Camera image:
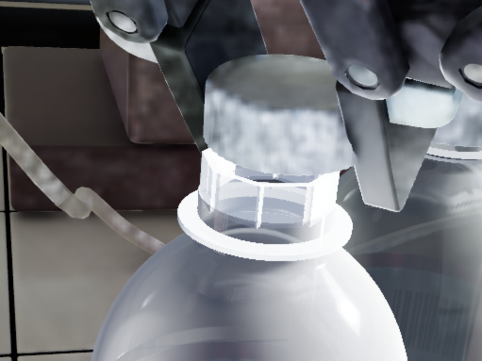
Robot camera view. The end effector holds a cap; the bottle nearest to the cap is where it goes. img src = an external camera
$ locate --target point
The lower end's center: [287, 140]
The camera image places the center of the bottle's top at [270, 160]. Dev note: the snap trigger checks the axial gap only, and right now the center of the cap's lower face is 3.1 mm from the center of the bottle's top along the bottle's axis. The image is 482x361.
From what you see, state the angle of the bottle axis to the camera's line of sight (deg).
69°
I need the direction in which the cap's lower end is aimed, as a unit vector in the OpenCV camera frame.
[-0.10, 0.85, 0.51]
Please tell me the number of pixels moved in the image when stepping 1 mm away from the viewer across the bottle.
2.1
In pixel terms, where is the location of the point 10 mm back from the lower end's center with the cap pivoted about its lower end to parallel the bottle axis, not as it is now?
[292, 86]
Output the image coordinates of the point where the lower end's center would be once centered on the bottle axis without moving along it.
[272, 144]
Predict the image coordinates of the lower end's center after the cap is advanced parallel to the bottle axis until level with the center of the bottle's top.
[285, 156]
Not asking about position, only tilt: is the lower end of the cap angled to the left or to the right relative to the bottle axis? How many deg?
Right, 1°
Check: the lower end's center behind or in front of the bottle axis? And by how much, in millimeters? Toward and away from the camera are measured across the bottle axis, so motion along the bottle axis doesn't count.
Behind, 2.7 mm
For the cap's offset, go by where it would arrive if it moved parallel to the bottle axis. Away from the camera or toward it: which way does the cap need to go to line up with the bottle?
toward
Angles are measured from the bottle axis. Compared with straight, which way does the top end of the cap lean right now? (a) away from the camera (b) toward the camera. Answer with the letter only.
b
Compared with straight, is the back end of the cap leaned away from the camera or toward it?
Toward the camera
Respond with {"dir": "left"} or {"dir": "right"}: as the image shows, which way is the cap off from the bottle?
{"dir": "right"}
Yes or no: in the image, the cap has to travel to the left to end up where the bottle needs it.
Yes
